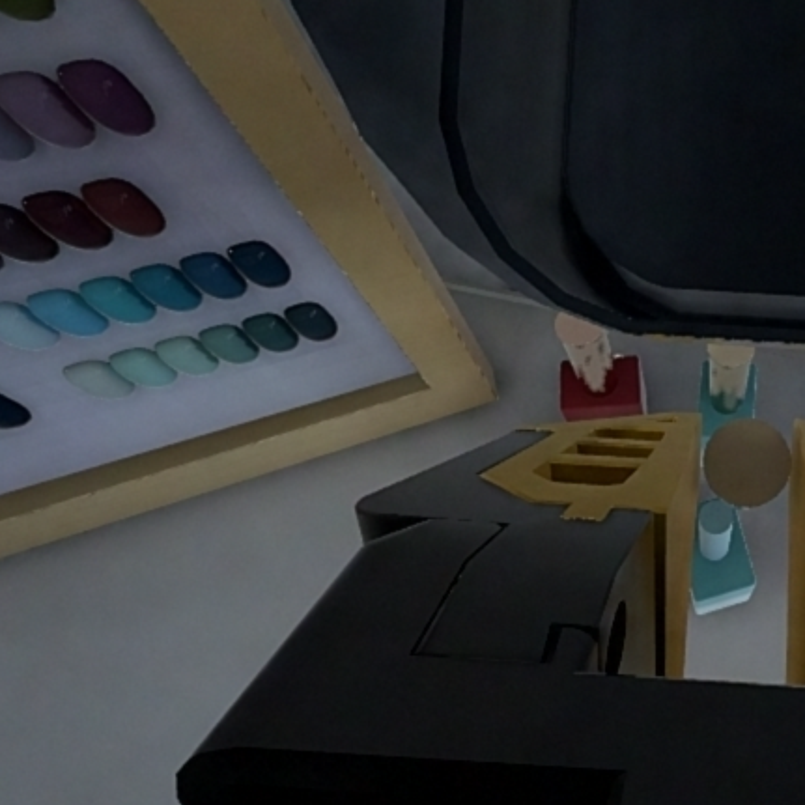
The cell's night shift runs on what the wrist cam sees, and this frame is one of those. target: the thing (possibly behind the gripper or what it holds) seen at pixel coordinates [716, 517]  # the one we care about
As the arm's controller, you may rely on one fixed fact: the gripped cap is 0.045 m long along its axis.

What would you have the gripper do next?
Tilt the gripped cap's rear end 13 degrees up in the image, pivoting on its leading end. Move the gripped cap 5.3 mm left and 1.5 mm down in the image. Then push it straight on.

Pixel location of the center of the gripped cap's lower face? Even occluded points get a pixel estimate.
[740, 482]

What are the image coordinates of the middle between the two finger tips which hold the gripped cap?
[747, 437]

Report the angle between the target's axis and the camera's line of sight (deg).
14 degrees

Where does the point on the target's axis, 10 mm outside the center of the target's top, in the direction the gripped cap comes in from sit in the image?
[716, 507]

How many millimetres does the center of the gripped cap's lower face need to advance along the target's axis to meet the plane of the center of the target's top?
Hard to tell from nearly end-on: probably 24 to 42 mm. A look from the side would settle it.

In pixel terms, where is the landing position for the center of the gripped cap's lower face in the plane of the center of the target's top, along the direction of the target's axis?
[735, 512]
